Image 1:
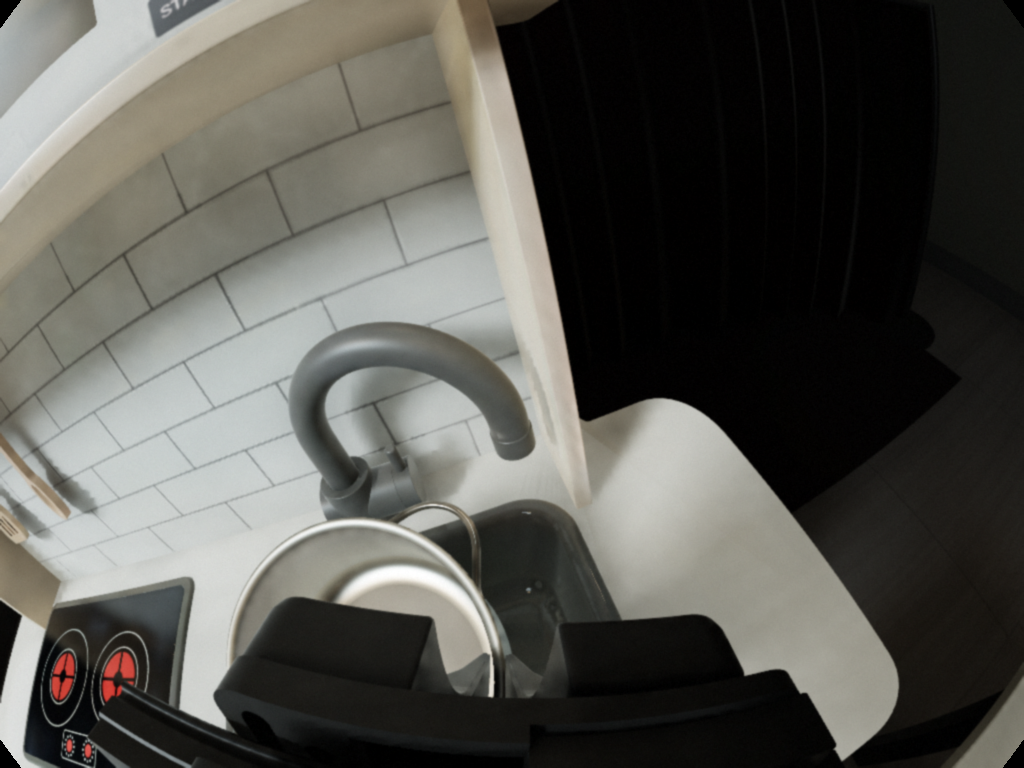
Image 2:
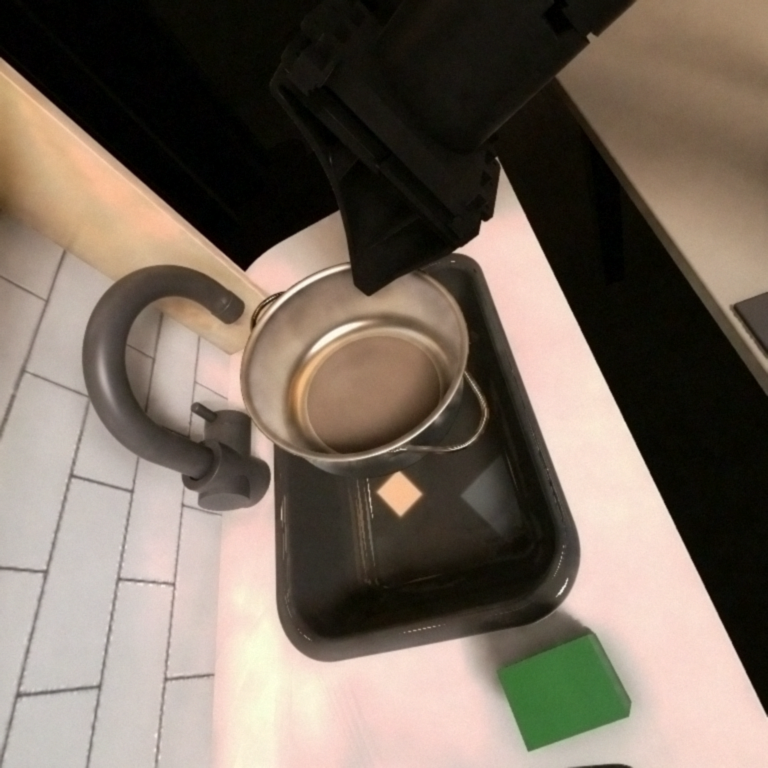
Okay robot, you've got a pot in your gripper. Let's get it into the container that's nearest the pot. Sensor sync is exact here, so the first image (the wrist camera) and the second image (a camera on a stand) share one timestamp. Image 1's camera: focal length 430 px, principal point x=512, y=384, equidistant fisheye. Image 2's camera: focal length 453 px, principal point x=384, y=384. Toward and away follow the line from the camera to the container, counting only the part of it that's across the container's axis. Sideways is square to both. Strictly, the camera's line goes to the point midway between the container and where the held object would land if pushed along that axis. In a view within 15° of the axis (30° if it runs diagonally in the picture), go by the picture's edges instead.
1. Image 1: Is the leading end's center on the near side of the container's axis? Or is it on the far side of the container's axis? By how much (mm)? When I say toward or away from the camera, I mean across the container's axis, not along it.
Near side, 13.5 mm

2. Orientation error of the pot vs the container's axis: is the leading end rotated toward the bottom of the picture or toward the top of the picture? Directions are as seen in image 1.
Up

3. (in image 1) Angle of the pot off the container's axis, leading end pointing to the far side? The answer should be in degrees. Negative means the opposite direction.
8

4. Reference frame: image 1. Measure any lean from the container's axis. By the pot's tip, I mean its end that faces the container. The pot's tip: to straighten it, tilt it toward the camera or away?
Toward, by 8°.

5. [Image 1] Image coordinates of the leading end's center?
x=398, y=669

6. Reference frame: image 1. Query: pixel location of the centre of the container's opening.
x=390, y=678

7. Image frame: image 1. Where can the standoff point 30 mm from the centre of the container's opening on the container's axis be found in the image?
x=361, y=663

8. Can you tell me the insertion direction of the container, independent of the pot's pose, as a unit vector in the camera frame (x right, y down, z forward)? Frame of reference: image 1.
[0.23, 0.76, 0.61]

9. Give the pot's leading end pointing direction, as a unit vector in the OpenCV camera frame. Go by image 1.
[0.18, 0.58, 0.79]

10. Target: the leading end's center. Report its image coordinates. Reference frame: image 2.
x=372, y=393

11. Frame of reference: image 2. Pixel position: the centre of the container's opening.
x=386, y=427

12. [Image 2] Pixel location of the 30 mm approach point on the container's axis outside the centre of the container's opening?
x=363, y=410

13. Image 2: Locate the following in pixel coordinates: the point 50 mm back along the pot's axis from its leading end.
x=350, y=349

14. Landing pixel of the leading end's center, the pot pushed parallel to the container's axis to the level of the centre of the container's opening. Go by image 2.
x=387, y=406

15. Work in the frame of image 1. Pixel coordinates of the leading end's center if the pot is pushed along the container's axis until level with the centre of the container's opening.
x=416, y=678
